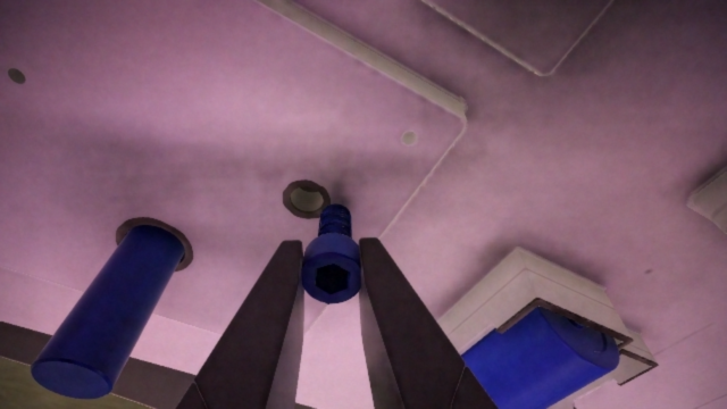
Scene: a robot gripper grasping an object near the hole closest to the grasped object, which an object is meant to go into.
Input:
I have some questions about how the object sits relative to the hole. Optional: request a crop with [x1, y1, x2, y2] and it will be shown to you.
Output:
[240, 110, 450, 320]
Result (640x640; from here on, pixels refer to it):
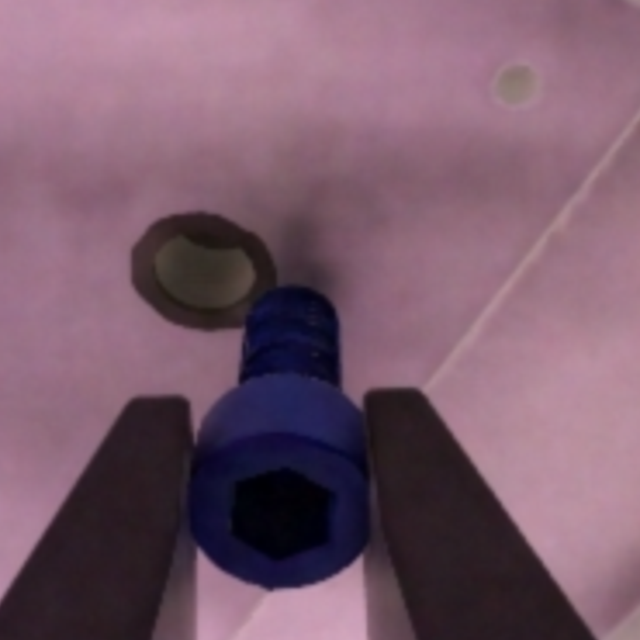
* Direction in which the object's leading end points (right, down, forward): [-0.02, -0.42, 0.91]
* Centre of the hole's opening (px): (203, 274)

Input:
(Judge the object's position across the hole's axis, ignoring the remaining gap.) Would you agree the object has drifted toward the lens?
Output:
No

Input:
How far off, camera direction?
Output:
2.5 mm too far from the camera.
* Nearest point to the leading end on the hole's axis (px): (201, 287)
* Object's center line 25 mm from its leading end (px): (278, 485)
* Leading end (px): (293, 324)

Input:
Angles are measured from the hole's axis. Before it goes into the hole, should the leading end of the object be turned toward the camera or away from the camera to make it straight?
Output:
toward

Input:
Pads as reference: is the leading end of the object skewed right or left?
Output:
Right
